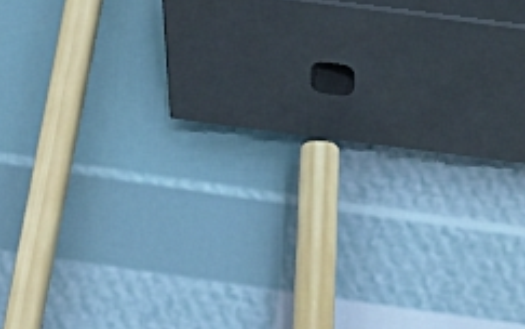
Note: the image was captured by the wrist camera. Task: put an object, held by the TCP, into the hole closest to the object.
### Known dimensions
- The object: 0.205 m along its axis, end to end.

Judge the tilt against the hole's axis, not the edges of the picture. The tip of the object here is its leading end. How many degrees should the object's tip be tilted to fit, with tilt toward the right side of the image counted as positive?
7°

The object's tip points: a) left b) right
a

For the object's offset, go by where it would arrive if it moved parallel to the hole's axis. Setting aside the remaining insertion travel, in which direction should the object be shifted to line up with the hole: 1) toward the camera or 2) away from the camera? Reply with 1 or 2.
1

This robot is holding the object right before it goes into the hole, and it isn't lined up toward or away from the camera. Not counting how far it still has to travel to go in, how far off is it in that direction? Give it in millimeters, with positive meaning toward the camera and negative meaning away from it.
-6 mm
